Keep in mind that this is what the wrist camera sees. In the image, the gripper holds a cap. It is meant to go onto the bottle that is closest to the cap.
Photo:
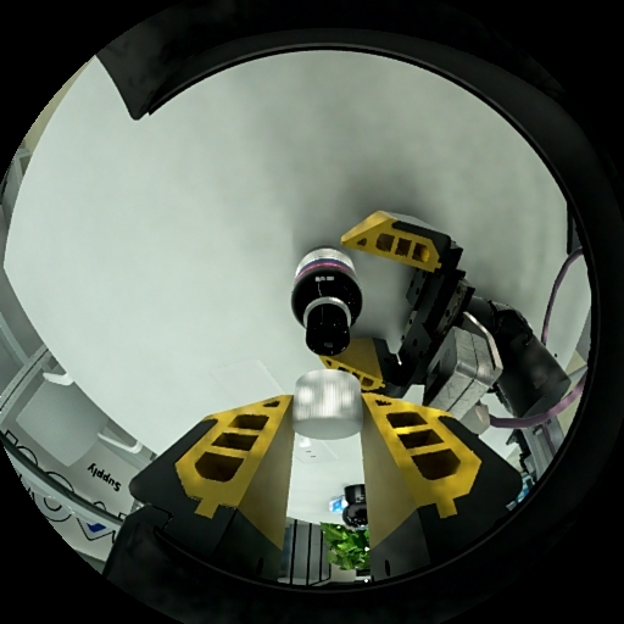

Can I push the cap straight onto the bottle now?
Not yet. Swing the cap's back end 8° toward the viewer, pivoting on its leading end. Then push it straight on.
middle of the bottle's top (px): (327, 340)
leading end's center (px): (327, 387)
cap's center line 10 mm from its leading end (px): (327, 408)
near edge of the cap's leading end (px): (327, 369)
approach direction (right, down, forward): [0.04, -0.54, 0.84]
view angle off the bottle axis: 40°
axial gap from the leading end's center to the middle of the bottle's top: 31 mm
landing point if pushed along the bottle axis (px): (327, 340)
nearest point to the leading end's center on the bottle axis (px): (328, 386)
